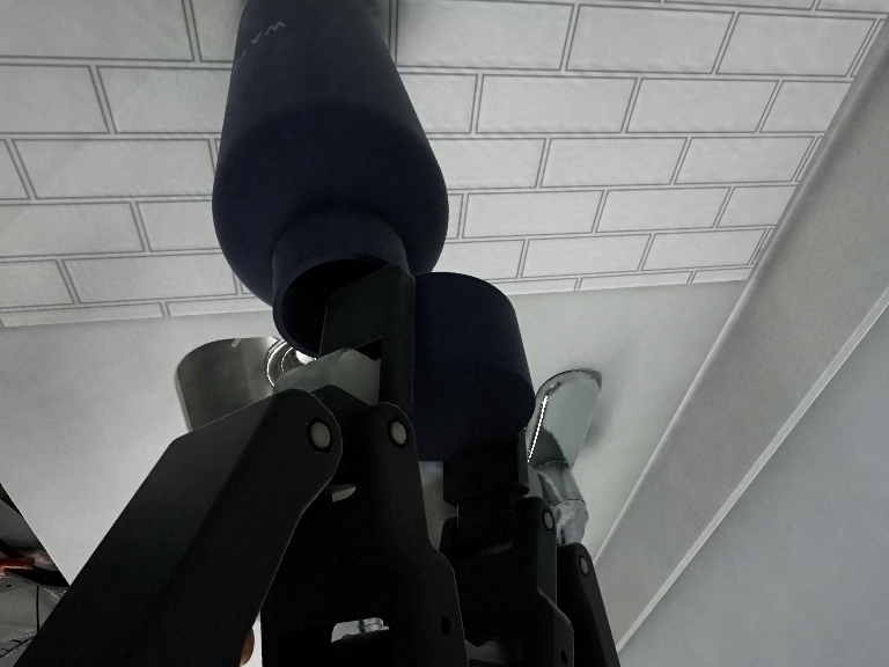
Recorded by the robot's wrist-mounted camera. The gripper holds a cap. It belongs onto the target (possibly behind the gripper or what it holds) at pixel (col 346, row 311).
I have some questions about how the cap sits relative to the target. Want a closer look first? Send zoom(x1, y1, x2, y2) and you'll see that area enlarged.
zoom(200, 140, 640, 580)
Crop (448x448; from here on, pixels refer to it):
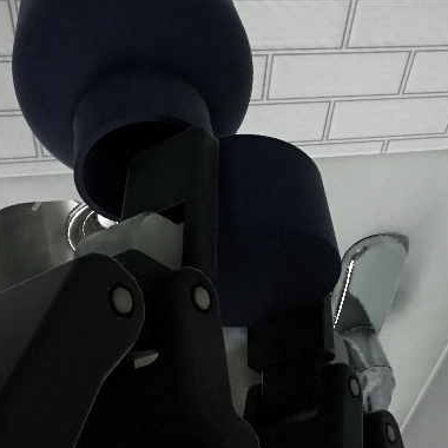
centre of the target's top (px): (149, 174)
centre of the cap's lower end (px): (237, 193)
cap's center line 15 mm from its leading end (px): (243, 242)
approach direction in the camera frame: [-0.20, -0.66, 0.72]
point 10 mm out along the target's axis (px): (152, 201)
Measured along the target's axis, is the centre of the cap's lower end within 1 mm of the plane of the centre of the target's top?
no
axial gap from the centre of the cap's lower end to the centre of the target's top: 8 mm
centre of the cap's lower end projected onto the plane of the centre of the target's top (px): (232, 173)
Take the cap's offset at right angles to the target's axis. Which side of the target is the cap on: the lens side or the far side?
the far side
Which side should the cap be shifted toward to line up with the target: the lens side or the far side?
the lens side
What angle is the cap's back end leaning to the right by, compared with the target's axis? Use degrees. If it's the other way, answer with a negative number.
-6
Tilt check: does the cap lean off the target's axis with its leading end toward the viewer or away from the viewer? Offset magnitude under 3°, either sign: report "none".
toward
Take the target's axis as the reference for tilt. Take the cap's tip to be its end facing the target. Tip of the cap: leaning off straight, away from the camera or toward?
Toward
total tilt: 9°
